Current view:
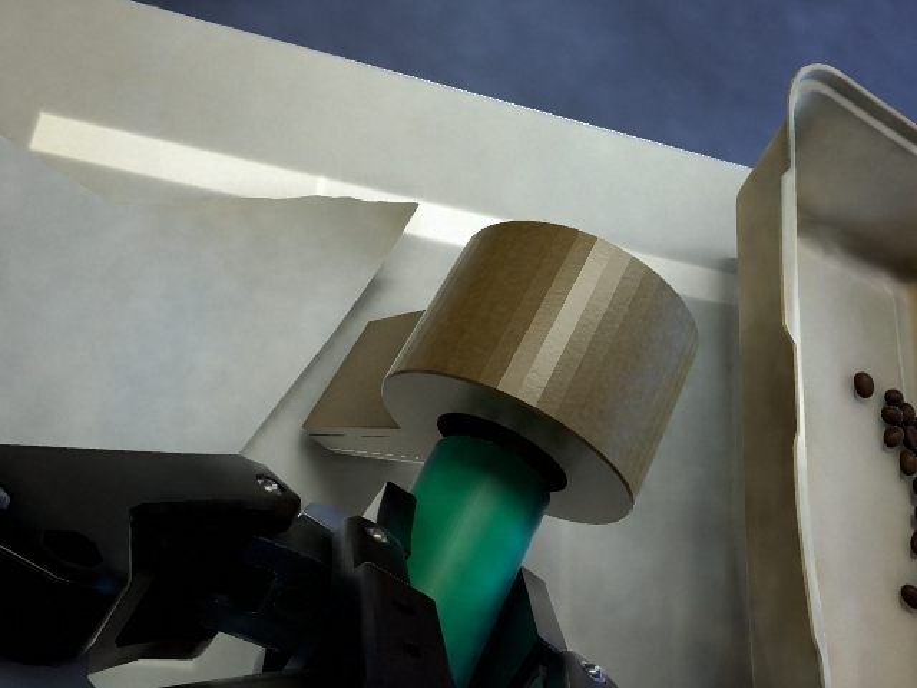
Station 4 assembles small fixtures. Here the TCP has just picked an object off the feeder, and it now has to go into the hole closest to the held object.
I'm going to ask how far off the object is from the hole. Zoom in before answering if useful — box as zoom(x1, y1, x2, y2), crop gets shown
zoom(340, 350, 620, 630)
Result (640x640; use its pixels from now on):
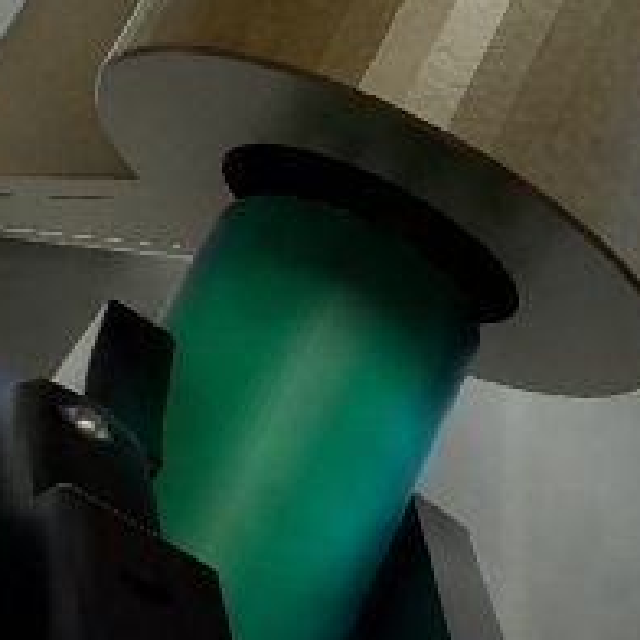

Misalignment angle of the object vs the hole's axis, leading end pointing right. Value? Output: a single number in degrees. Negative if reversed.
-0.5

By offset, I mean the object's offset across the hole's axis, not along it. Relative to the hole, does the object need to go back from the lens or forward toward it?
Forward toward the lens, 3.9 mm.

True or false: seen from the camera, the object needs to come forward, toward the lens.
True

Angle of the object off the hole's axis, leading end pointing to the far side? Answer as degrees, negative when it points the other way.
8.9

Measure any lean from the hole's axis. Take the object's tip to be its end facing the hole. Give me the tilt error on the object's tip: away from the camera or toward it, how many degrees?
Away from the camera, 8.9°

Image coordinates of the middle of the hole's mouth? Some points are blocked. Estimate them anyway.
[367, 237]

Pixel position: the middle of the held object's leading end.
[344, 284]

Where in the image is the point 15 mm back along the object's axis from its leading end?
[282, 411]

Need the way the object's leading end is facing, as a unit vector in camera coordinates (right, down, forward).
[0.42, -0.72, 0.55]

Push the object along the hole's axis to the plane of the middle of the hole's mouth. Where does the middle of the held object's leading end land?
[362, 249]

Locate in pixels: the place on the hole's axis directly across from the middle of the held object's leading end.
[348, 273]

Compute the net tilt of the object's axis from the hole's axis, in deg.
8.9
